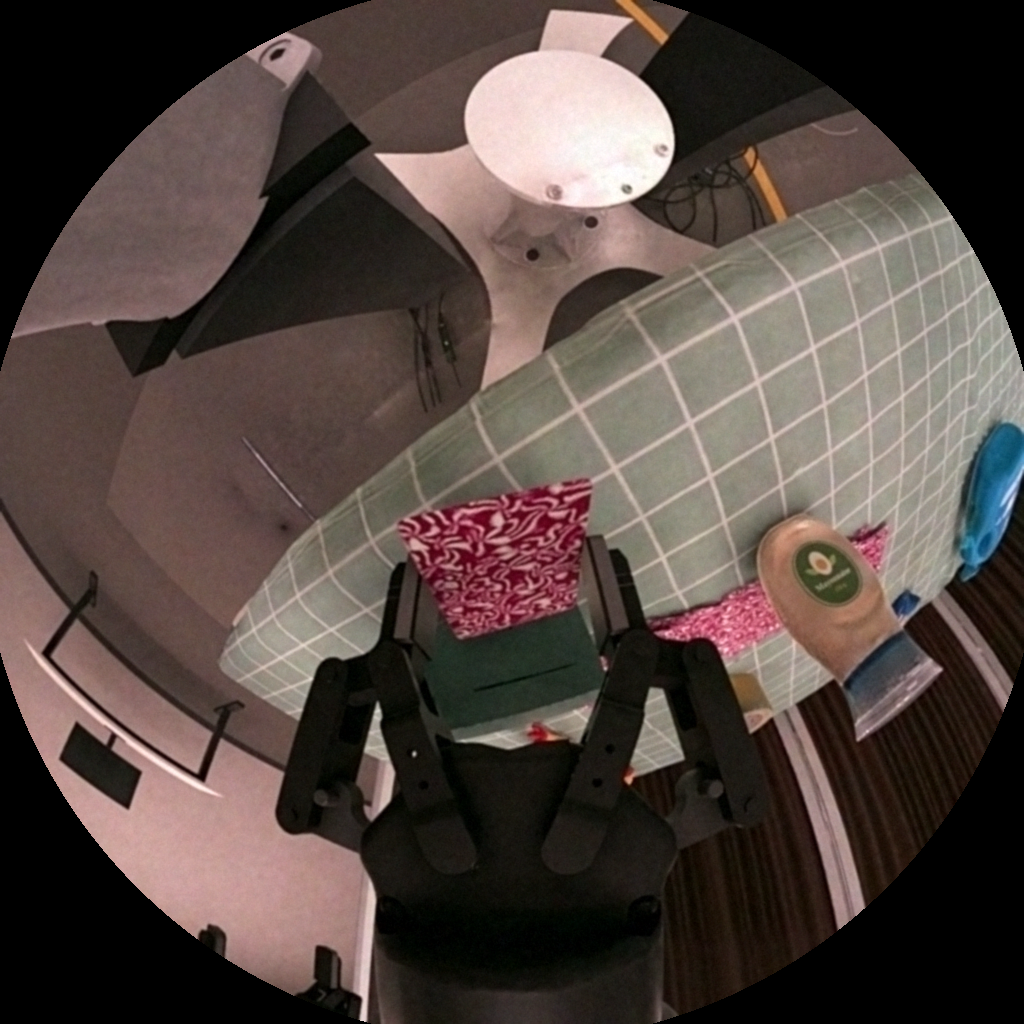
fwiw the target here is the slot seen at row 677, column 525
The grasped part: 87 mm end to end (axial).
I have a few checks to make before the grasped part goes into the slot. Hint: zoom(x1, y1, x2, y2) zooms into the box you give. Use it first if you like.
zoom(350, 460, 650, 760)
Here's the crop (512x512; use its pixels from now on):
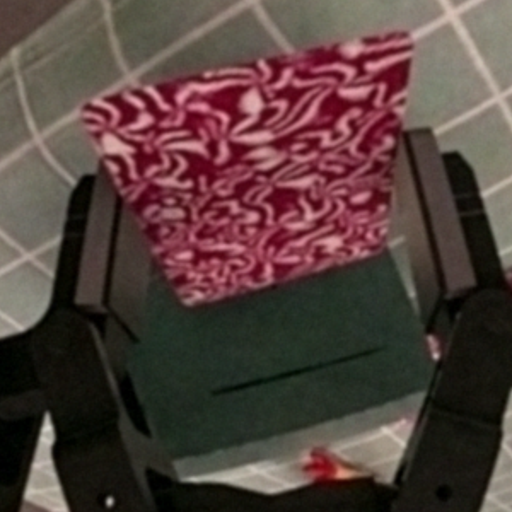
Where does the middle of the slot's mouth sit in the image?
(300, 371)
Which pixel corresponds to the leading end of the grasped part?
(285, 280)
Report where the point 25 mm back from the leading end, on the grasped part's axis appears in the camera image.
(277, 240)
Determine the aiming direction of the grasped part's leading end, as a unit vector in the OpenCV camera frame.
[0.08, 0.64, 0.76]
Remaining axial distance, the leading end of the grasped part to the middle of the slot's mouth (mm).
35 mm
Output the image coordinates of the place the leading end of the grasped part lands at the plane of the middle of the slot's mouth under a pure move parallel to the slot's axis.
(291, 323)
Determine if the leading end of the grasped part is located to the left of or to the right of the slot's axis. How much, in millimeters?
left, 1 mm
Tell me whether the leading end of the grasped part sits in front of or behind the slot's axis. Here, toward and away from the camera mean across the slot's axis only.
behind
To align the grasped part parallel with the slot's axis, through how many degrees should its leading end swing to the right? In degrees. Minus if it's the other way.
-1
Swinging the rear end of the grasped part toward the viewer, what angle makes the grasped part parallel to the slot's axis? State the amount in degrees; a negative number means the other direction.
-1
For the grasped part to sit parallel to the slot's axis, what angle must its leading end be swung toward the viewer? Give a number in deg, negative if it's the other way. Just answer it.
1
